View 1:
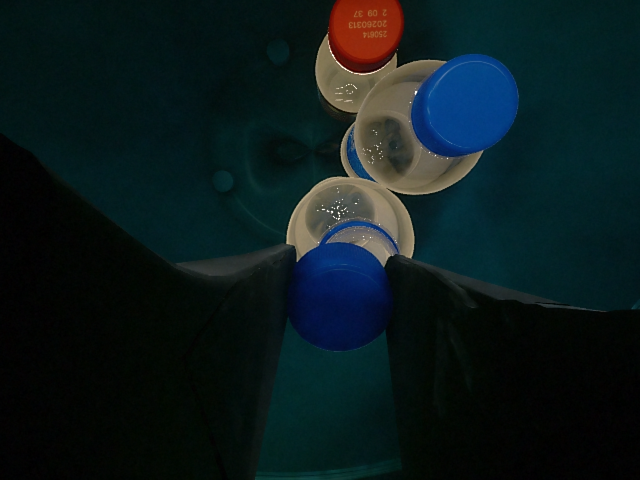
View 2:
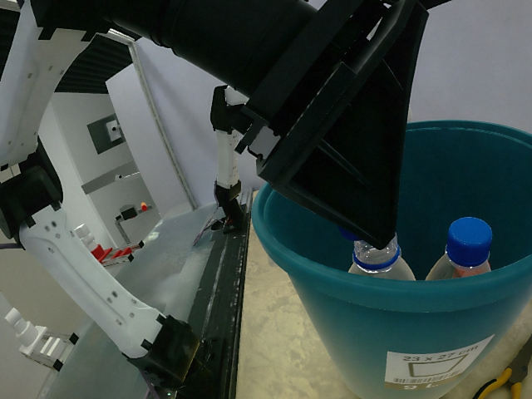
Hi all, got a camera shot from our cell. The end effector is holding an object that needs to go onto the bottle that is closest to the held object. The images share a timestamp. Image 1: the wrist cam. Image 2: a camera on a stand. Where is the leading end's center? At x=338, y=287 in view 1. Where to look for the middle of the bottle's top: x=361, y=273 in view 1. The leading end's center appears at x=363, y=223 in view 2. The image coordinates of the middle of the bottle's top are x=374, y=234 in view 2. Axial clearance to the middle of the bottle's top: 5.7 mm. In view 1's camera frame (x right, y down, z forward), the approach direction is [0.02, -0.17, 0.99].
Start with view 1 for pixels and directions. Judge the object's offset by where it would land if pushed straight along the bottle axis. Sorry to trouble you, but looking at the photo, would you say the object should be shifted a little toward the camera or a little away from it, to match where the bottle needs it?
toward

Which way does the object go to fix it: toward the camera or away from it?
Toward the camera, 1 mm.

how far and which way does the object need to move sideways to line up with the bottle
8 mm right

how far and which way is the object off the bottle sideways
8 mm left

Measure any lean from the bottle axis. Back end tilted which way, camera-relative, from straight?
Away from the camera.

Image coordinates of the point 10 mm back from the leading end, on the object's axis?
x=339, y=304

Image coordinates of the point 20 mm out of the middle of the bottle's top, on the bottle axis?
x=368, y=292

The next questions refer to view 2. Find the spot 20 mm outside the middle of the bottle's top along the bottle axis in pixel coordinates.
x=371, y=205

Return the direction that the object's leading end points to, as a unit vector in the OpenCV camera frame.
[0.50, 0.79, 0.36]

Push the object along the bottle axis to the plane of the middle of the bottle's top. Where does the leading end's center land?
x=364, y=230

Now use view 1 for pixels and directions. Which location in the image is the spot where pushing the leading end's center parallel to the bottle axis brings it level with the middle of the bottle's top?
x=337, y=282
